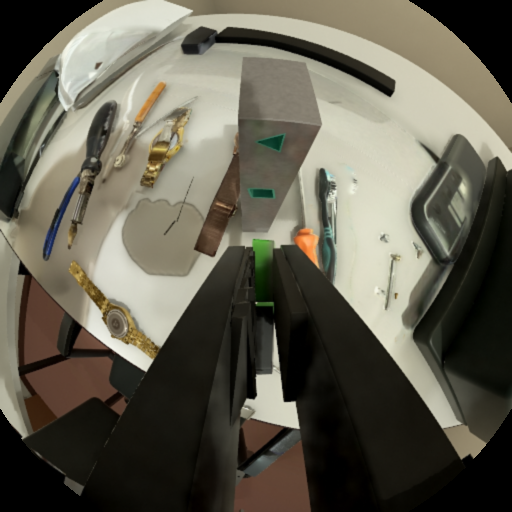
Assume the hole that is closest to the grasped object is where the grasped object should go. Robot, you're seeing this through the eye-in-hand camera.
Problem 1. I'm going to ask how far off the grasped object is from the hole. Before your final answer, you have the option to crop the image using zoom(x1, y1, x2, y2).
zoom(140, 150, 390, 400)
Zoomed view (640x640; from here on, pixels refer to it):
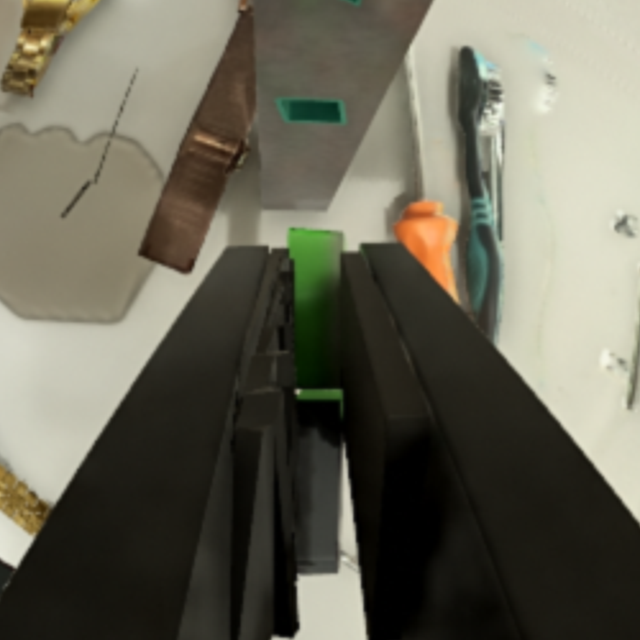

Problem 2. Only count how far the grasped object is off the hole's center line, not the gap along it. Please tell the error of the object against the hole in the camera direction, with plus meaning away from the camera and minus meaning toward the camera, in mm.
-7 mm

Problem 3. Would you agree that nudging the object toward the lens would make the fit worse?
Yes

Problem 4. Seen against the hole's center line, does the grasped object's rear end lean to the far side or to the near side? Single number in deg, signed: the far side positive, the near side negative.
-6.7

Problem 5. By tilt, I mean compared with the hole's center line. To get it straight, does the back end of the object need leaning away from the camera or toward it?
Away from the camera

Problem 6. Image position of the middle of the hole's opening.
(312,111)

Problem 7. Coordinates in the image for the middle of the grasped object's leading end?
(318,231)

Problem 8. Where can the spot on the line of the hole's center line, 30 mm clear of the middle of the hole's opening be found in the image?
(313,271)

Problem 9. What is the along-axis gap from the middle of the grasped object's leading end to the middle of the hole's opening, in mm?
24 mm

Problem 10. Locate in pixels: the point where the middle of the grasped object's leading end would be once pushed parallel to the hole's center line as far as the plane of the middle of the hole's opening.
(317,96)

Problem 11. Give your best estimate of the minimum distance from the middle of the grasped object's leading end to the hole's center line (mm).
7 mm
